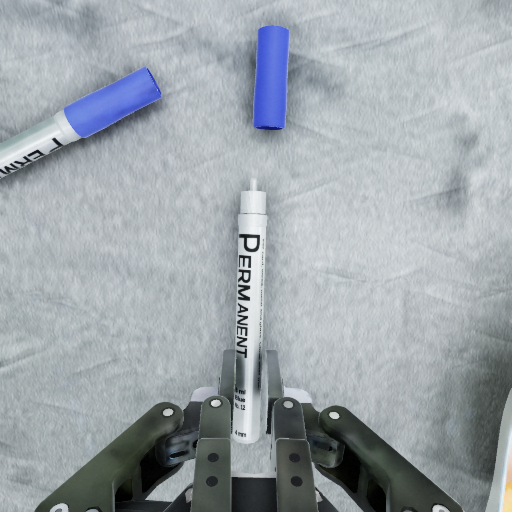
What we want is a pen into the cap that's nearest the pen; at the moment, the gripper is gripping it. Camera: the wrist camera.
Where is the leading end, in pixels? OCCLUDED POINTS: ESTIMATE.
[253, 177]

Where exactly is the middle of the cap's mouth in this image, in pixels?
[268, 128]

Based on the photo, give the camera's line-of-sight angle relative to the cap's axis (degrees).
83.2°

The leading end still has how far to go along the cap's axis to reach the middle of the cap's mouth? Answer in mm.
24.9 mm

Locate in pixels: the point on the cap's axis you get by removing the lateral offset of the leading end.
[266, 177]

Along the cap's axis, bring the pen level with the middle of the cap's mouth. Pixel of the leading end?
[256, 126]

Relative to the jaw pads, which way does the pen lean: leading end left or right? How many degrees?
Left, 0.5°

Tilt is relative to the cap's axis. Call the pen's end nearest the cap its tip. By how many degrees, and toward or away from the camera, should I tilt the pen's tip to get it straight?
8.6 degrees, toward the camera.

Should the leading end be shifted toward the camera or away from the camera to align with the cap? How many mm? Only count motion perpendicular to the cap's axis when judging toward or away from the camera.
Can't tell exactly from this view: probably between 0.0 mm and 17.0 mm away. A closer look or another angle would help.
